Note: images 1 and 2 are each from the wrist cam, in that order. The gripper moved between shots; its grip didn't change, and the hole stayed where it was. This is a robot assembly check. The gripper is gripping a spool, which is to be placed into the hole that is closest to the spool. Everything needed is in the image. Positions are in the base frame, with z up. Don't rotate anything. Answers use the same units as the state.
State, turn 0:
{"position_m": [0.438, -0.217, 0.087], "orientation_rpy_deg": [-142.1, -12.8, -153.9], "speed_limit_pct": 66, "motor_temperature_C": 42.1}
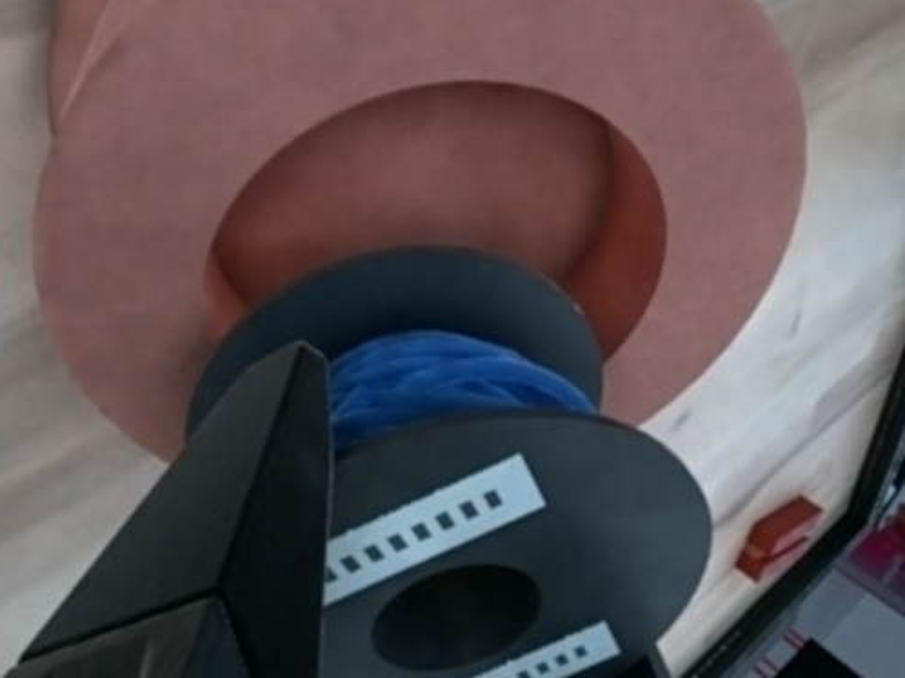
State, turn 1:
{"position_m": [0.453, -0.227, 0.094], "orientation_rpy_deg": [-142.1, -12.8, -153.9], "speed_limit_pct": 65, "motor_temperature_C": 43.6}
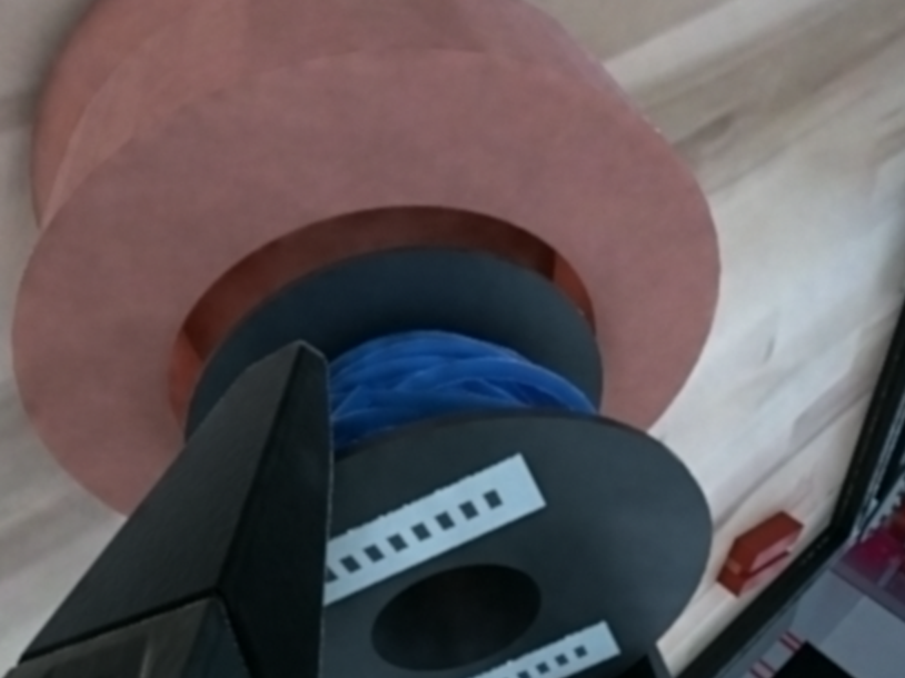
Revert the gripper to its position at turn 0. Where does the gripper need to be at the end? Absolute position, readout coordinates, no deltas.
[0.438, -0.217, 0.087]
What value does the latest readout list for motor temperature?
43.6 C
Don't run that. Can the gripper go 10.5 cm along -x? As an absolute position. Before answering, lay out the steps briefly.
Now at [0.453, -0.227, 0.094]
Move by [-0.105, 0.000, 0.000]
x: 0.453 - 0.105 = 0.348
y: -0.227 + 0.000 = -0.227
z: 0.094 + 0.000 = 0.094
Answer: [0.348, -0.227, 0.094]
